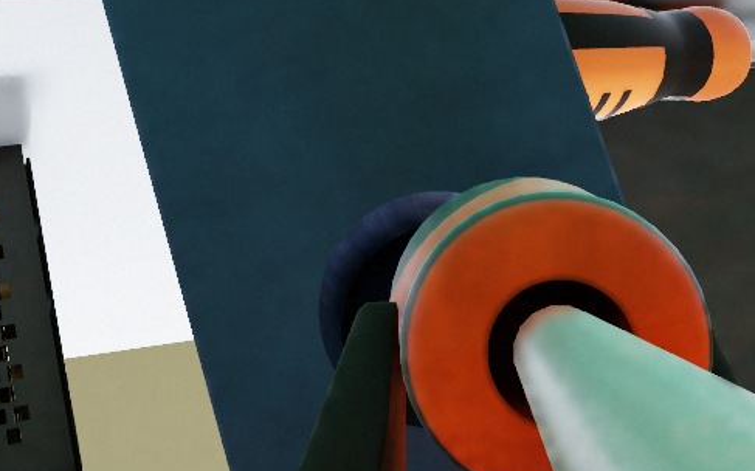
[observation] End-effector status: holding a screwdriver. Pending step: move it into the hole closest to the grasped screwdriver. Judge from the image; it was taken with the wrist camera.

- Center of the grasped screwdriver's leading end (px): [512, 299]
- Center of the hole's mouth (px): [436, 307]
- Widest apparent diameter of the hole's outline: 239 px
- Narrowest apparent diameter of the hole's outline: 235 px
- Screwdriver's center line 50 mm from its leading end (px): [523, 311]
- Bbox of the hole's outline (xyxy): [319, 192, 556, 427]
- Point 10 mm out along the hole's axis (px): [433, 299]
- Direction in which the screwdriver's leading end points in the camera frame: [0.07, 0.03, 1.00]

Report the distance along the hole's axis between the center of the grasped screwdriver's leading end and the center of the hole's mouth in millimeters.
Unclear from nearly end-on: roughly 0 to 21 mm. A side view would help.
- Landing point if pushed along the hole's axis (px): [512, 301]

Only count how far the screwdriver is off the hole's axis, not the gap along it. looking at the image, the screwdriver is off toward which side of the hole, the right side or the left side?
the right side

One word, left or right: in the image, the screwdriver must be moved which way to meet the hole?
left

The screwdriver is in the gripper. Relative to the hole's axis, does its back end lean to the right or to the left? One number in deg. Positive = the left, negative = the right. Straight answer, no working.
-1

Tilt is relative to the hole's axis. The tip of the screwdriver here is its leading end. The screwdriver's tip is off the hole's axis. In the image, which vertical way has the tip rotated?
Up

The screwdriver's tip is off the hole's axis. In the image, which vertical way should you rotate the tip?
Down

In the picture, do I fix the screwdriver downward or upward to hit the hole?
Fix it downward in the picture.

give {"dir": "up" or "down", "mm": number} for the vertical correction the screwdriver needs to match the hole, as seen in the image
{"dir": "down", "mm": 0.9}
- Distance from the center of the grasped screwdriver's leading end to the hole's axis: 11.4 mm
